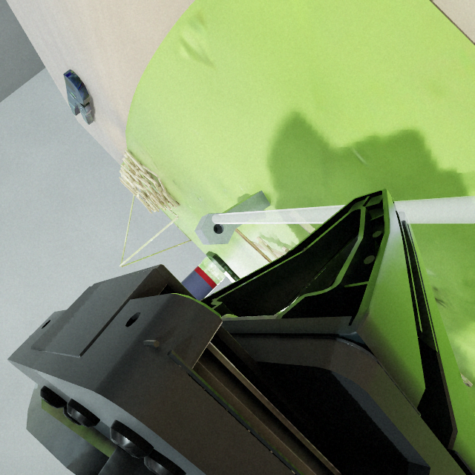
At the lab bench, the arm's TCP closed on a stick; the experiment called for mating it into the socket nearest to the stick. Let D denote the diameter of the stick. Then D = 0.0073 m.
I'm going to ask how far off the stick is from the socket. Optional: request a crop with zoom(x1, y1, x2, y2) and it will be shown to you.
zoom(170, 190, 270, 290)
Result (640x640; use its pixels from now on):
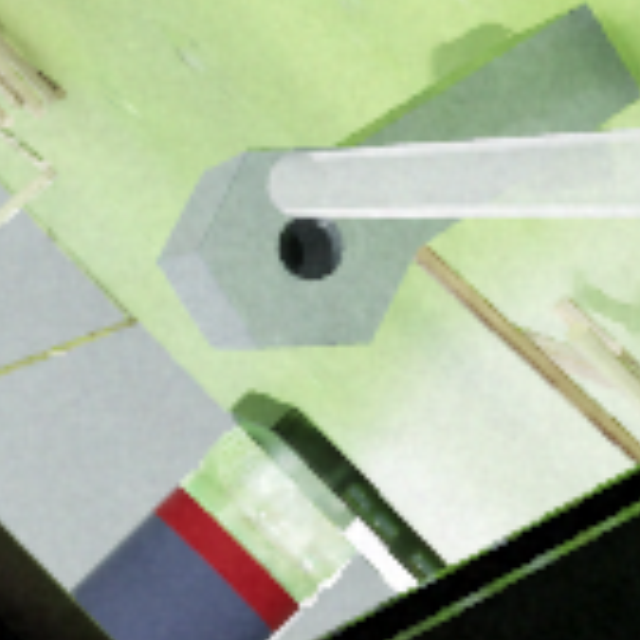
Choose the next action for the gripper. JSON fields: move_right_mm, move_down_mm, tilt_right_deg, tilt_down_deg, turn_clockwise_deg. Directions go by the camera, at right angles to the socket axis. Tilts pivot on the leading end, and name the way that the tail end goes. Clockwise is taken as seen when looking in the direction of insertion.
{"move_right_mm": 2.3, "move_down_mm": 7.0, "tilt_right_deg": -10, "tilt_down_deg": -3, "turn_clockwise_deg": 0}
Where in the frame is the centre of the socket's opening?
(311, 246)
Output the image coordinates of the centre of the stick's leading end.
(298, 184)
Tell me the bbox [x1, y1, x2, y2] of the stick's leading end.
[268, 152, 328, 216]
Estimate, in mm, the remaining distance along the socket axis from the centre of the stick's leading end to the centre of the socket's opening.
Unclear from nearly end-on: probably 0 to 24 mm. A side view would help.
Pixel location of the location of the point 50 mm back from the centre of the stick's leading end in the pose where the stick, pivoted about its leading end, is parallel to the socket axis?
(394, 149)
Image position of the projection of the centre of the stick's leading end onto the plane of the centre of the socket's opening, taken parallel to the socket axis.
(291, 186)
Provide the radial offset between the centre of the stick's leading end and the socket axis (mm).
7 mm
